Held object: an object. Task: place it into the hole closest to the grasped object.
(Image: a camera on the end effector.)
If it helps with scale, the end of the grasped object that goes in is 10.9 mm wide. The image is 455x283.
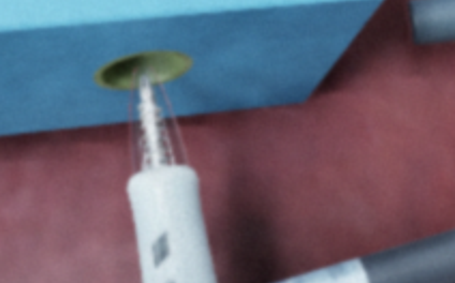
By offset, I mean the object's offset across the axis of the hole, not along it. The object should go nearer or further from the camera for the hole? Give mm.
Further, 5 mm.
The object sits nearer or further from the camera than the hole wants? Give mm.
Nearer, 5 mm.
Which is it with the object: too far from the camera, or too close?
Too close to the camera, 5 mm.
